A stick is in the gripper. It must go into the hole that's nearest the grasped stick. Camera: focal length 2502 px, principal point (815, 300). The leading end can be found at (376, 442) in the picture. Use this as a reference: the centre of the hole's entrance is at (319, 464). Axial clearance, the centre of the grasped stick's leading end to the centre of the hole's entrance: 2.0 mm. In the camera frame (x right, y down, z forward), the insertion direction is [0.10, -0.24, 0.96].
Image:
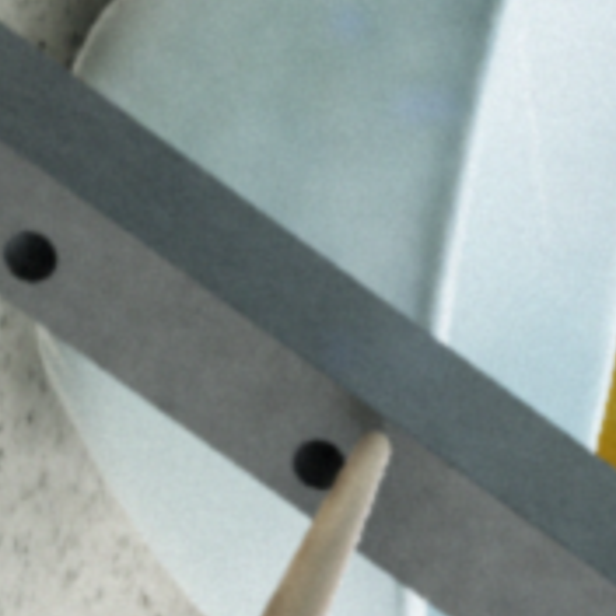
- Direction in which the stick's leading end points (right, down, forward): [-0.04, -0.24, 0.97]
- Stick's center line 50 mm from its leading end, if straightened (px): (230, 601)
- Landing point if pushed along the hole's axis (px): (380, 437)
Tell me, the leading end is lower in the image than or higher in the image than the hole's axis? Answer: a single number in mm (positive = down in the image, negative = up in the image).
-3.5
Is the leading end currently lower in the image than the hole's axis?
No
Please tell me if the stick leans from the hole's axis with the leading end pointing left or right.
Left
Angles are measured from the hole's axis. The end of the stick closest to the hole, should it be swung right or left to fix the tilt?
It should be swung right.
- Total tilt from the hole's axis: 8.0°
